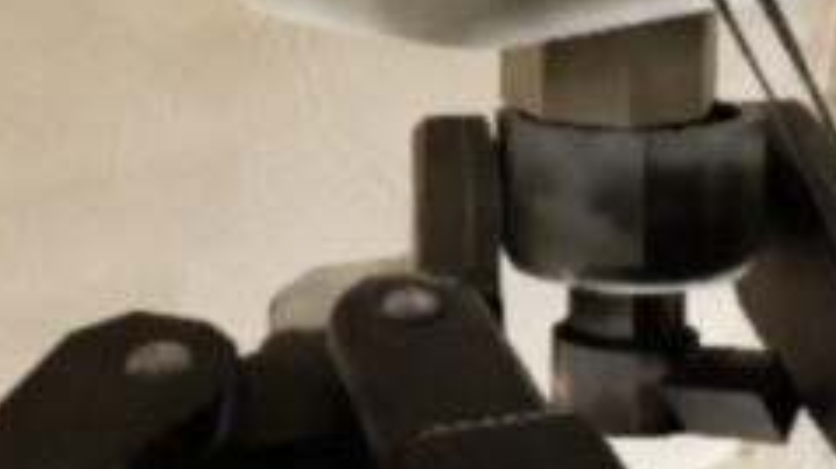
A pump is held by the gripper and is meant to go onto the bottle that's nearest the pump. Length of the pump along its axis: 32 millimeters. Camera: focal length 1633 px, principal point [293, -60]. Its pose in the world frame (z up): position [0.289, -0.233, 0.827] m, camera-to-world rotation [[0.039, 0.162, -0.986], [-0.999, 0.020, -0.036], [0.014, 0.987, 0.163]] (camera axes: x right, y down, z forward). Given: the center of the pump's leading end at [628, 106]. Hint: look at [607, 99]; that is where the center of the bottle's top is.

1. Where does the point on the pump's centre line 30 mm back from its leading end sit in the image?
[623, 411]
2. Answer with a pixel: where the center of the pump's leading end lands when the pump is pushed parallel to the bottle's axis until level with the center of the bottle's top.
[628, 85]
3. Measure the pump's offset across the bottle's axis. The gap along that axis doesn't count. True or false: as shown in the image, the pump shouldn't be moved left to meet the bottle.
False
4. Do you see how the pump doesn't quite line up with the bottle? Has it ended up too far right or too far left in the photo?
It's ended up too far right.
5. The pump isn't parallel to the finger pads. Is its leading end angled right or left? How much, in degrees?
right, 3°
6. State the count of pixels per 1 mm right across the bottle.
11.0
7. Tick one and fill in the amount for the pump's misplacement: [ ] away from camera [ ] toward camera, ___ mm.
Away from camera, 5 mm
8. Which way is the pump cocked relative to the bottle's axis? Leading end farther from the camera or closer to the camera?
farther
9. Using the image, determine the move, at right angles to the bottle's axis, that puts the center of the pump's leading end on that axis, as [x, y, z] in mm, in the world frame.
[4.9, 3.1, 0.0]
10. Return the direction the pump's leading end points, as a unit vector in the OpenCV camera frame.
[0.00, -1.00, -0.08]
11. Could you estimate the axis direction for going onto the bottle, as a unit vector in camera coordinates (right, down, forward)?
[-0.01, -0.99, -0.16]
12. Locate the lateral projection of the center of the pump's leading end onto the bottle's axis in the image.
[607, 120]
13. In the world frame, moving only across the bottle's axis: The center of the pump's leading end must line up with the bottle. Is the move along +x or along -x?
+x
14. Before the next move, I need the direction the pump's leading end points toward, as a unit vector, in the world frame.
[-0.09, -0.02, -1.00]
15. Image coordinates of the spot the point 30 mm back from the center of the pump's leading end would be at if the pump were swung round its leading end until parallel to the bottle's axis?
[622, 400]
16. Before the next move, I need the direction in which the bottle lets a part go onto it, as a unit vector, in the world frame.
[0.00, 0.00, -1.00]
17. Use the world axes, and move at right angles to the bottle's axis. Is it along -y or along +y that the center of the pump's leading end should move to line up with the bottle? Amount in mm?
+y, 3 mm
